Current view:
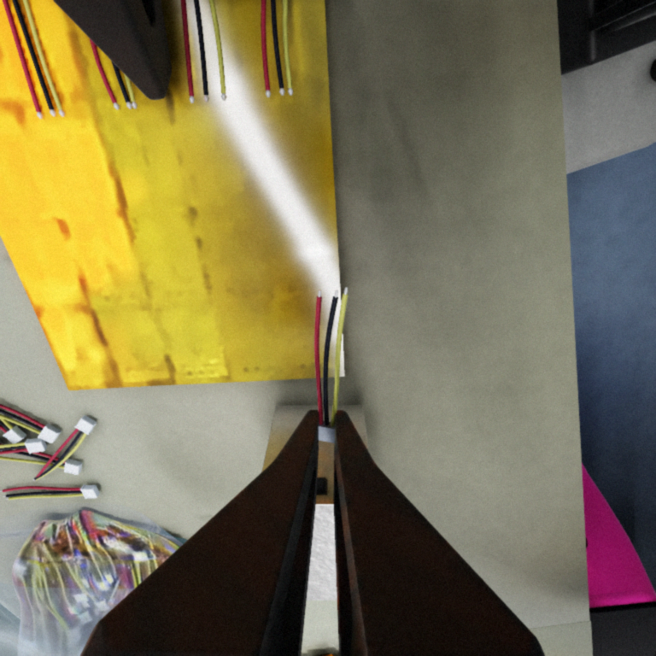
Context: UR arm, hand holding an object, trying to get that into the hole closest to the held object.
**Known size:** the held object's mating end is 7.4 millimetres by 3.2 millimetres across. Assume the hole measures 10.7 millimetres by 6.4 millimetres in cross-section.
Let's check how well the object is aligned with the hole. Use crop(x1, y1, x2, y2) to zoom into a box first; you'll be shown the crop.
crop(240, 360, 420, 540)
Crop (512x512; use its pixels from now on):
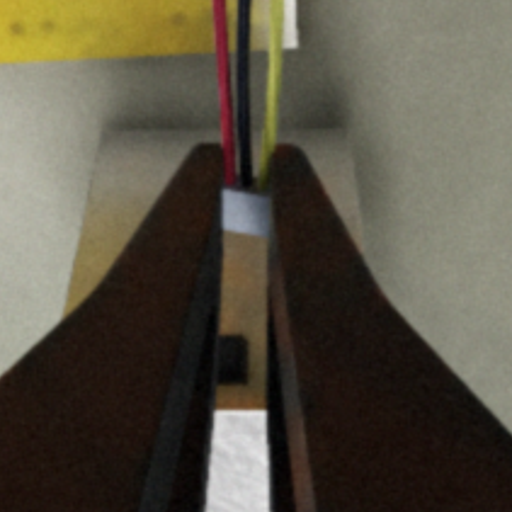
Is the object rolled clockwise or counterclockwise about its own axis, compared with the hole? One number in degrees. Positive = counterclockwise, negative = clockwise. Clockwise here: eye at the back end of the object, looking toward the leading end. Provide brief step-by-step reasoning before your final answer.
Across its leading end, its midline runs from (219, 221) to (273, 231)
Matched to the hole, that would run from (218, 225) to (274, 226)
So it's rolled about 13° clockwise
So: -13
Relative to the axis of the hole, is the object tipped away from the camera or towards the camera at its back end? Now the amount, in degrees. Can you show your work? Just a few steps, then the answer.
If it were straight, the object would be seen about 48° from end-on
It's seen about 43° from end-on
Its back end leans 48 - 43 = 5° towards the camera, so its leading end points away from the camera
So: Towards, 5 degrees
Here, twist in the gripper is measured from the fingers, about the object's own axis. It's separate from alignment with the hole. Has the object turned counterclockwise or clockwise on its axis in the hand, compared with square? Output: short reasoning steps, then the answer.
Across its leading end, its midline runs from (219, 221) to (273, 231)
Square in the fingers, that would run from (218, 225) to (274, 226)
So it's rolled about 12° clockwise
So: Clockwise
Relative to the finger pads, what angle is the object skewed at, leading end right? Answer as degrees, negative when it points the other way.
0
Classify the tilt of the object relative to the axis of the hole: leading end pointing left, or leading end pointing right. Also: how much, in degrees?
Left, 1 degree
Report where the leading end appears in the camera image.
(246, 226)
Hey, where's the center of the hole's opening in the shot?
(196, 358)
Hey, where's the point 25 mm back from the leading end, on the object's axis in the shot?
(248, 44)
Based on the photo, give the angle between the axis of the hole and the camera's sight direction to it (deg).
41 degrees
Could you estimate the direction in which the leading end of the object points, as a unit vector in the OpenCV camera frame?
[-0.01, 0.87, 0.50]
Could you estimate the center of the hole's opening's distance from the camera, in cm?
13.3 cm
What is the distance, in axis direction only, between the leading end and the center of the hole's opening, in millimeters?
19.9 mm
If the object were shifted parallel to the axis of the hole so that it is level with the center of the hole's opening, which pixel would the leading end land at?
(247, 356)
